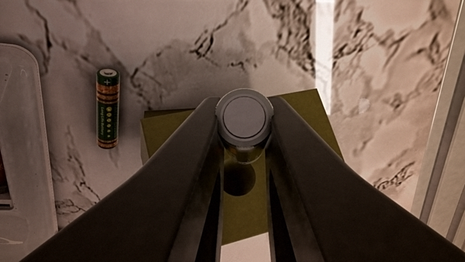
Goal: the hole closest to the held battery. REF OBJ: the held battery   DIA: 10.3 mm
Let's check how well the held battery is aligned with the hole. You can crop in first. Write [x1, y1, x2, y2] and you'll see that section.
[190, 70, 380, 260]
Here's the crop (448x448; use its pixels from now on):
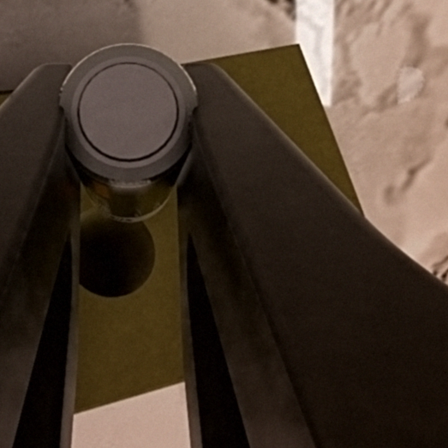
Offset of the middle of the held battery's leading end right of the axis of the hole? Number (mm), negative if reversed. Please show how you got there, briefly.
Leading end at (128, 179), hole at (110, 250)
Gap along the axis ≈ 22.6 mm
Pushed straight in, it lands at (88, 228)
Its miss has a component of 21.7 px left
Scale that way ≈ 6.89 px/mm
Offset = 21.7 / 6.89 = 3.1 mm
Final answer: -3.1
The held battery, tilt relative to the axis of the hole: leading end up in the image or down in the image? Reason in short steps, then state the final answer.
Leading end at (128, 179)
30 mm back along its center line: (128, 139)
If it were straight, that would be at (216, 73)
The difference has a component of 66.1 px down in the image
At about 10.76 px/mm, that's 66.1 / 10.76 = 6.1 mm
Its tail end leans asin(6.1 / 30) = 12° that way, so its leading end points up in the image
Final answer: Up
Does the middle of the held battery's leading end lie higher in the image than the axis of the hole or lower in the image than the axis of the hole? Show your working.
Leading end at (128, 179), hole at (110, 250)
Gap along the axis ≈ 22.6 mm
Pushed straight in, it lands at (88, 228)
Its miss has a component of 20.6 px up in the image
Scale that way ≈ 6.88 px/mm
Offset = 20.6 / 6.88 = 3.0 mm
Final answer: Higher
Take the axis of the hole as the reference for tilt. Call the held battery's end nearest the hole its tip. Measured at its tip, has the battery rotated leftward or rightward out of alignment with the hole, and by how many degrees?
Rightward, 15°
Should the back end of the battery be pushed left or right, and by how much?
Right, 15°
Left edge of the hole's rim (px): (64, 248)
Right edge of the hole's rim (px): (155, 253)
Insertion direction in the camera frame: [-0.22, 0.35, 0.91]
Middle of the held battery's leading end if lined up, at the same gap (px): (155, 205)
